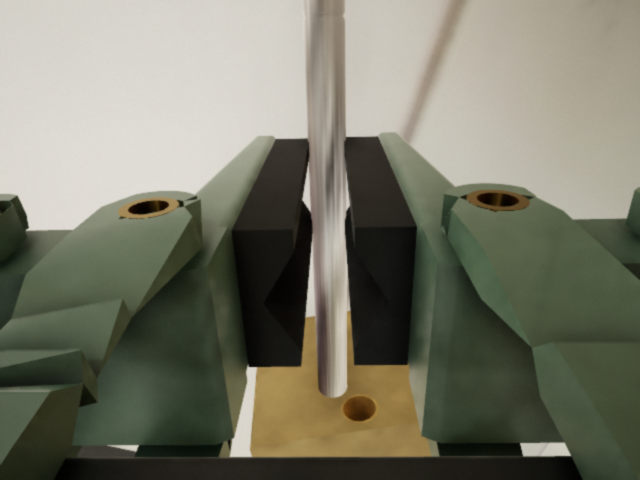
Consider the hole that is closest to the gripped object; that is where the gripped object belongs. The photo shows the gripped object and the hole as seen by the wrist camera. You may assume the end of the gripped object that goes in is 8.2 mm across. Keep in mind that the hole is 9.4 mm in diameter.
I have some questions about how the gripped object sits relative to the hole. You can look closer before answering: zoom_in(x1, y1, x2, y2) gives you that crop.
zoom_in(250, 280, 420, 450)
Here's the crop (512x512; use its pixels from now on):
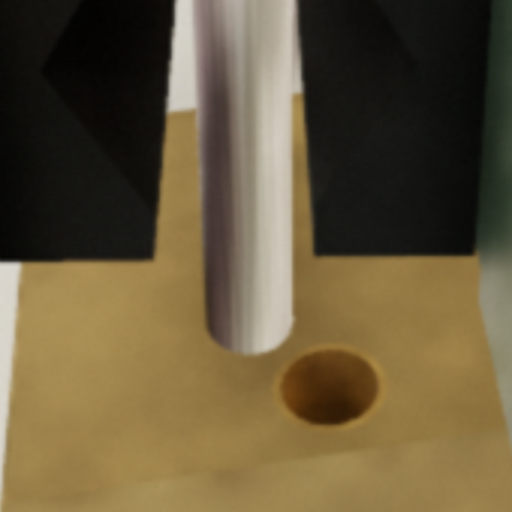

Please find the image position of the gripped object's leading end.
(248, 324)

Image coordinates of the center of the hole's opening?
(329, 386)

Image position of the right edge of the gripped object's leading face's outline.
(292, 321)

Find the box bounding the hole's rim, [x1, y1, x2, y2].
[280, 349, 379, 425]

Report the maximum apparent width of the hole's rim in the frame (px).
99 px

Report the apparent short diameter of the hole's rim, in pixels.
75 px

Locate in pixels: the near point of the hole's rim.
(336, 425)

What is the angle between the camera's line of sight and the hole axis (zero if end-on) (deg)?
44°

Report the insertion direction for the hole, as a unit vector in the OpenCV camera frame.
[0.12, 0.90, 0.43]

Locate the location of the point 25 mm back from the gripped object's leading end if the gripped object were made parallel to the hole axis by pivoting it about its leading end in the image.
(216, 106)

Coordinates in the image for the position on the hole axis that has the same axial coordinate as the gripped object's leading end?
(322, 325)

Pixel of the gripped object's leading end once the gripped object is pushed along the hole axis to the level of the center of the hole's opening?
(257, 384)

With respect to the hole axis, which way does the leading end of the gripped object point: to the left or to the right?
left

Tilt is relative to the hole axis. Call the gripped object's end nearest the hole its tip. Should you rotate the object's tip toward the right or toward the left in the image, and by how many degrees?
Toward the right, 5°

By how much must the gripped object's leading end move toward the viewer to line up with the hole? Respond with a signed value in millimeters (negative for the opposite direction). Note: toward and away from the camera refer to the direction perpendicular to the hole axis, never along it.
1.4

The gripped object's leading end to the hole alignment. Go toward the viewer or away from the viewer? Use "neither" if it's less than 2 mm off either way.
neither
